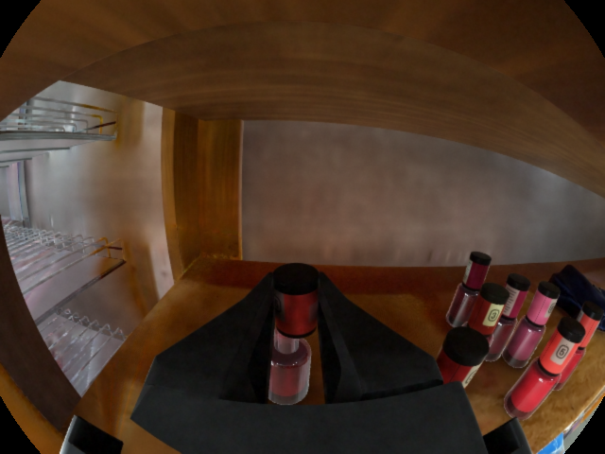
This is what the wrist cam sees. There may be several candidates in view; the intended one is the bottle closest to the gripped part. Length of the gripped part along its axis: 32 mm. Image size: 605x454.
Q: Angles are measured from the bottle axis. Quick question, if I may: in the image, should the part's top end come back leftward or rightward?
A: It should come back 3° rightward.
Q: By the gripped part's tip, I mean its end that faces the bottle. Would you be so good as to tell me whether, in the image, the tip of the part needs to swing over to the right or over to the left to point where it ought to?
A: It needs to swing 3° over to the left.
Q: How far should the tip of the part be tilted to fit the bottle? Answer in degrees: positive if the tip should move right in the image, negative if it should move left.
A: -3°
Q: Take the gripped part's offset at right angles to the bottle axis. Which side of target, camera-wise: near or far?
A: Far.
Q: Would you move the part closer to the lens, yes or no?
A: Yes
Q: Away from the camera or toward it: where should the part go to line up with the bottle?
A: Toward it
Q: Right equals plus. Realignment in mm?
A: -4.8 mm
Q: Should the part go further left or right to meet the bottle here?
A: left
